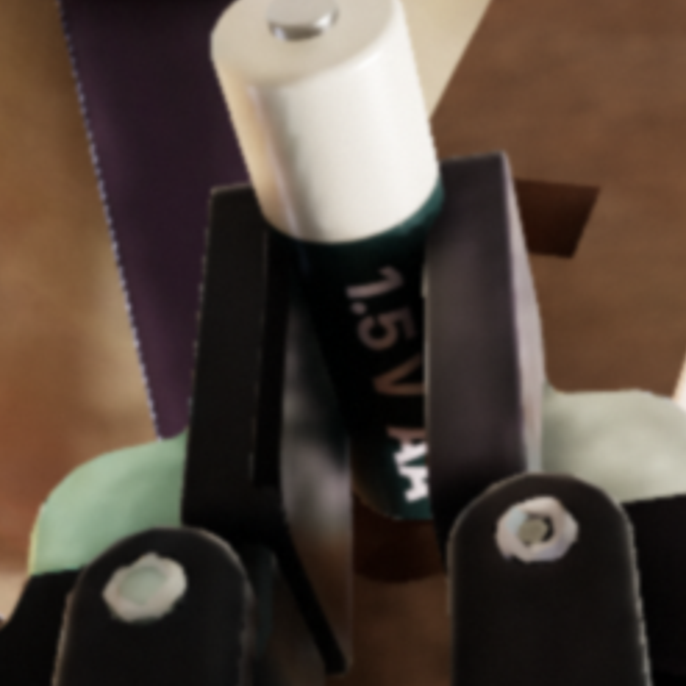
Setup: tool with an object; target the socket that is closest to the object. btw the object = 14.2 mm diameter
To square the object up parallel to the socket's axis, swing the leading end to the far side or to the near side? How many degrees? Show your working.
Leading end at (427, 469)
50 mm back along its center line: (301, 9)
If it were straight, that would be at (297, 24)
The difference has a component of 14.0 px to the far side
At about 8.11 px/mm, that's 14.0 / 8.11 = 1.7 mm
Its back end leans asin(1.7 / 50) = 2° that way, so its leading end points to the near side
Answer: Far side, 2 degrees

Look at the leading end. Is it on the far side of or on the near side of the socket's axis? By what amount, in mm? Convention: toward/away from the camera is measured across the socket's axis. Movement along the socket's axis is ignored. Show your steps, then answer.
Leading end at (427, 469), socket at (408, 514)
Gap along the axis ≈ 2.8 mm
Pushed straight in, it lands at (432, 487)
Its miss has a component of 17.9 px to the far side
Scale that way ≈ 8.2 px/mm
Offset = 17.9 / 8.2 = 2.2 mm
Answer: Far side, 2.2 mm

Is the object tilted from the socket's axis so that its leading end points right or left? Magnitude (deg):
Left, 1 degree

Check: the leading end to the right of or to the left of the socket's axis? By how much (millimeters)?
Right, 2.9 mm
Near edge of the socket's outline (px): (427, 577)
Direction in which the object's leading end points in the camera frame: [0.15, 0.67, 0.73]
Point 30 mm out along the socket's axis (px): (336, 284)
